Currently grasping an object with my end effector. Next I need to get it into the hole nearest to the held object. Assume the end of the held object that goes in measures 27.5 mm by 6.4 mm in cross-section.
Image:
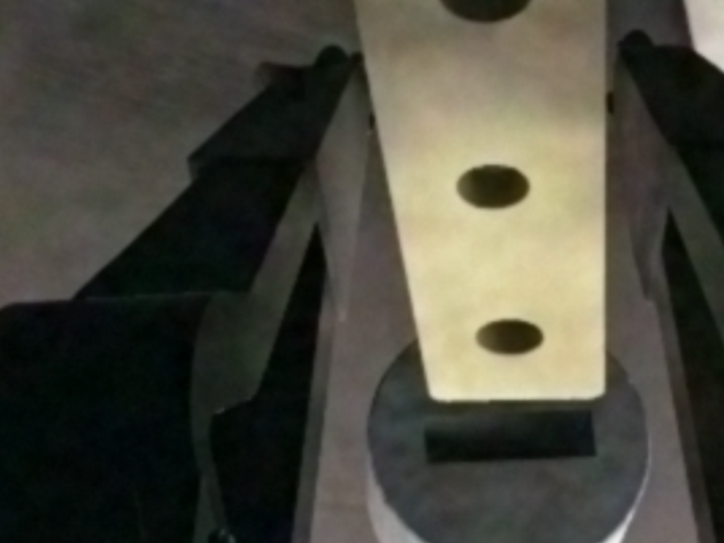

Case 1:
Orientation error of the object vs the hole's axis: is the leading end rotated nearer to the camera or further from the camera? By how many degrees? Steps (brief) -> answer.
Leading end at (517, 383)
50 mm back along its center line: (502, 194)
If it were straight, that would be at (553, 224)
The difference has a component of 21.3 px further from the camera
At about 6.51 px/mm, that's 21.3 / 6.51 = 3.3 mm
Its back end leans asin(3.3 / 50) = 4° that way, so its leading end points nearer to the camera
=> 4 degrees nearer
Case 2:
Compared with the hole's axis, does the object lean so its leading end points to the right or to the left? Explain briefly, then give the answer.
Leading end at (517, 383)
50 mm back along its center line: (502, 194)
If it were straight, that would be at (553, 224)
The difference has a component of 56.1 px to the left
At about 7.62 px/mm, that's 56.1 / 7.62 = 7.4 mm
Its back end leans asin(7.4 / 50) = 9° that way, so its leading end points to the right
=> right
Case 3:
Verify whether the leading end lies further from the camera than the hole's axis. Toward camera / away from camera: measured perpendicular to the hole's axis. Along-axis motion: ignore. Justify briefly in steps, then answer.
Leading end at (517, 383), hole at (509, 436)
Gap along the axis ≈ 31.0 mm
Pushed straight in, it lands at (501, 456)
Its miss has a component of 21.9 px nearer to the camera
Scale that way ≈ 5.24 px/mm
Offset = 21.9 / 5.24 = 4.2 mm
=> no
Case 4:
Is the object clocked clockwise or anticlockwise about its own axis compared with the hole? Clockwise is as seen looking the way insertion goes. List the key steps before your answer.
Across its leading end, its midline runs from (434, 386) to (602, 381)
Matched to the hole, that would run from (434, 391) to (601, 375)
So it's rolled about 4° clockwise
=> clockwise
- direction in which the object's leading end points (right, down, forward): [0.09, 0.55, 0.83]
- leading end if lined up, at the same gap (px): (526, 361)
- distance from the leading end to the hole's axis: 4.2 mm
